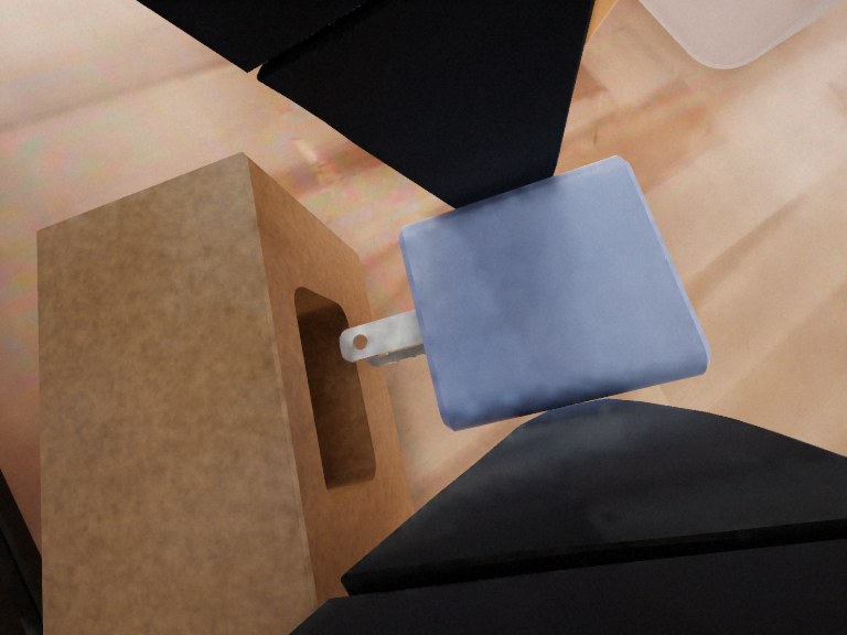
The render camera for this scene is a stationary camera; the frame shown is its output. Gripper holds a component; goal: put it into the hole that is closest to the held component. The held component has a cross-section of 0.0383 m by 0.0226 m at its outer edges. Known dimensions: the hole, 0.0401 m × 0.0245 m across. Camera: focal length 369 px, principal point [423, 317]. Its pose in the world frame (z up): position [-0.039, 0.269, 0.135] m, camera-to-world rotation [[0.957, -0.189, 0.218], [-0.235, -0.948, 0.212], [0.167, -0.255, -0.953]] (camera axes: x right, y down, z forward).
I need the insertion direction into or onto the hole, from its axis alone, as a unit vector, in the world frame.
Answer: [-0.93, 0.00, -0.37]
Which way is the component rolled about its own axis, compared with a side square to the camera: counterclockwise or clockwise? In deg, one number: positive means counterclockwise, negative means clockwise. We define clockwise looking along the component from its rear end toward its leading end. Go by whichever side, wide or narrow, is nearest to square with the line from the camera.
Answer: -12
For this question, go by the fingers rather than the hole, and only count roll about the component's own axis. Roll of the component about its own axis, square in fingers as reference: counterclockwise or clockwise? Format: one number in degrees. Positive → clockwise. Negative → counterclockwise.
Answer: 1
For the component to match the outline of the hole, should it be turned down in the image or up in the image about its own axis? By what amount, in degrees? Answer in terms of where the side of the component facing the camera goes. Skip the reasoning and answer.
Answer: down, 2°
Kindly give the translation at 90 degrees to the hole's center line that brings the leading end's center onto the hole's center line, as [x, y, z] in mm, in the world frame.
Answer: [0.1, -6.2, -0.3]
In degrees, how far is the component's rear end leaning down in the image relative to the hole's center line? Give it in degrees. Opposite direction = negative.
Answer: 0
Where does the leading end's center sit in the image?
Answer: [355, 351]
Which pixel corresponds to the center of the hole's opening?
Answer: [339, 387]
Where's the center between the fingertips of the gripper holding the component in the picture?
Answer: [531, 307]
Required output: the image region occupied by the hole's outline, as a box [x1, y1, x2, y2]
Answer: [290, 280, 379, 513]
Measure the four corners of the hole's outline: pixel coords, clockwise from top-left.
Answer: [290, 280], [344, 306], [379, 475], [330, 513]
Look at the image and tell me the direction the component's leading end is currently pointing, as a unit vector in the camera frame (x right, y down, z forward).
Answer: [-0.95, 0.27, 0.16]
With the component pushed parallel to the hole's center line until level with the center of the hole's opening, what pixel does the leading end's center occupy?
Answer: [332, 358]
